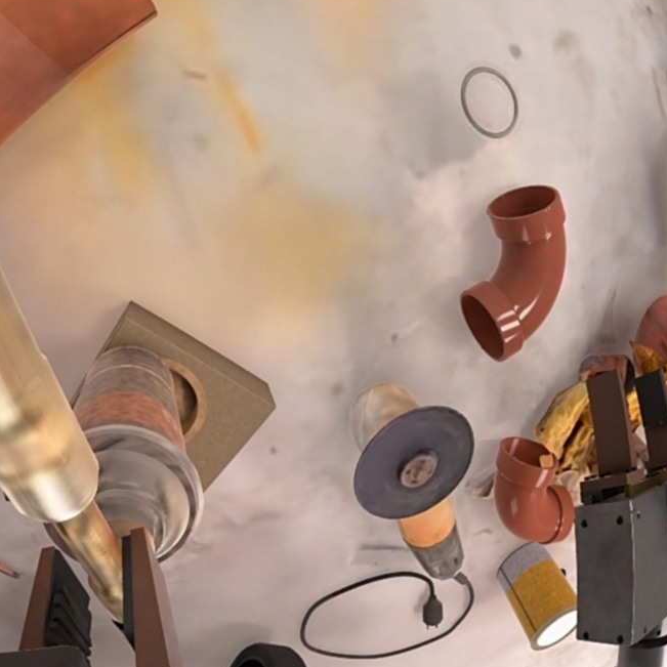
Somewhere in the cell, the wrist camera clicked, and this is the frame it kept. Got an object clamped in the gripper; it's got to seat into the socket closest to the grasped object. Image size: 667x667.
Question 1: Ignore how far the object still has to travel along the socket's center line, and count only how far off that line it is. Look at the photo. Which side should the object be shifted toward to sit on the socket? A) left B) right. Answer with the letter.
B

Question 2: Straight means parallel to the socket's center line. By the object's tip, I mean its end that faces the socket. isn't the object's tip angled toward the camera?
no

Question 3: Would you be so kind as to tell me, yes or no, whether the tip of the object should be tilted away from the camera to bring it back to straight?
No

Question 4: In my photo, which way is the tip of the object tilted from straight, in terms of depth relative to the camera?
Away from the camera

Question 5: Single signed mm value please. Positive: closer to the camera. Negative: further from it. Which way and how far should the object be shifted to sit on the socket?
-15.0

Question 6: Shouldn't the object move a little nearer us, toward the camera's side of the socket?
No

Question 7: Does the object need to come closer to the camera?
No.

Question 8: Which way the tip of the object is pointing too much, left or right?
It points too much to the left.
